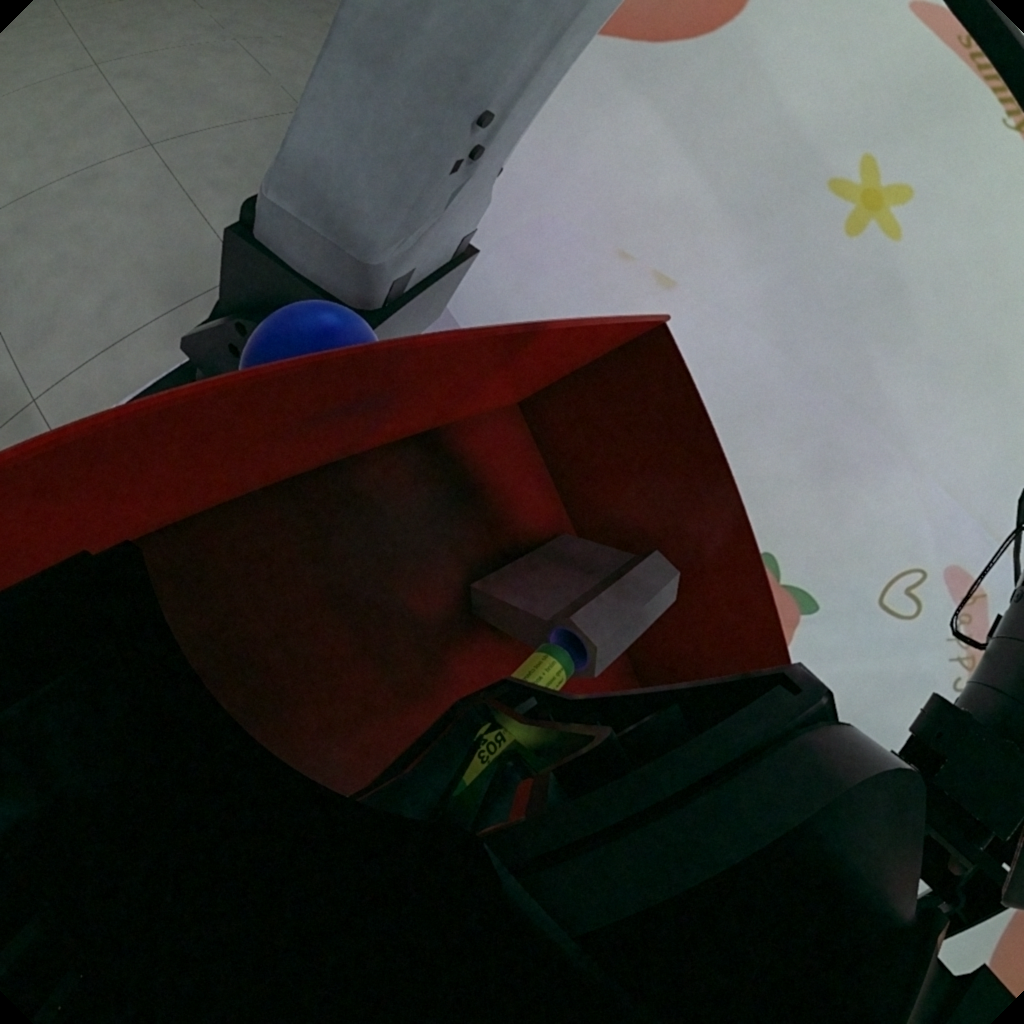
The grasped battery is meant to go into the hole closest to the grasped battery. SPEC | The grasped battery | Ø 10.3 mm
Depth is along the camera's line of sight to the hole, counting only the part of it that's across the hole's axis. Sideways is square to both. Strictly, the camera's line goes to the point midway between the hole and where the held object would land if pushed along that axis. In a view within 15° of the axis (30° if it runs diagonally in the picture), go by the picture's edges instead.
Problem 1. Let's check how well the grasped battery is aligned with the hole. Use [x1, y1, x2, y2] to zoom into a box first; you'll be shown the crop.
[430, 550, 610, 730]
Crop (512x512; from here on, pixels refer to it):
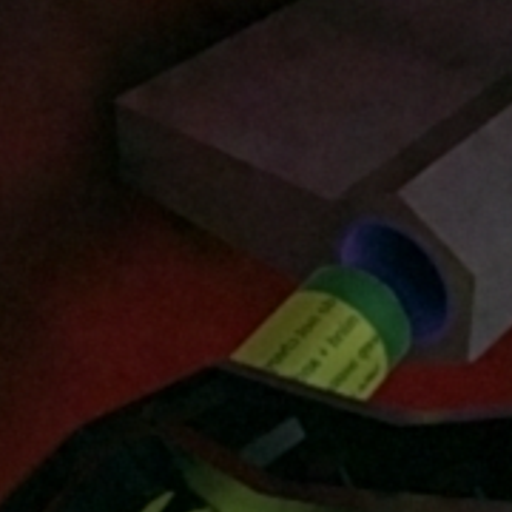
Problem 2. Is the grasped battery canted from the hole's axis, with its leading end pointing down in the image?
No
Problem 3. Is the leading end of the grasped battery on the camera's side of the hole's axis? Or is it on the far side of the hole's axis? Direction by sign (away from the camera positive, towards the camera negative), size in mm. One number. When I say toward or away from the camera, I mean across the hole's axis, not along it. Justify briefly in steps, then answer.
Leading end at x=367, y=303, hole at x=393, y=282
Gap along the axis ≈ 2.2 mm
Pushed straight in, it lands at x=383, y=291
Its miss has a component of 13.2 px away from the camera
Scale that way ≈ 7.38 px/mm
Offset = 13.2 / 7.38 = 1.8 mm
Final answer: 1.8
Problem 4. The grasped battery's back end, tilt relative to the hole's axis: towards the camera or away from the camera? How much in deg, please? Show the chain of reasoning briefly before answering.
If it were straight, the grasped battery would be seen about 52° from end-on
It's seen about 52° from end-on
Its back end leans 52 - 52 = 0°
Final answer: 0°
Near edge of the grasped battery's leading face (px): x=397, y=279
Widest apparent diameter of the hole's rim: 132 px
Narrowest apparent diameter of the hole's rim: 84 px
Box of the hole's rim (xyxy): [341, 224, 447, 338]
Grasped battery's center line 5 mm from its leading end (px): x=335, y=338
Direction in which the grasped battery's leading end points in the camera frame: [0.59, -0.39, 0.71]
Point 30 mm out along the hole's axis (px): x=137, y=477
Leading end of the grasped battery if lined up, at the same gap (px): x=377, y=294
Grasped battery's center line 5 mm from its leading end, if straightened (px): x=330, y=333
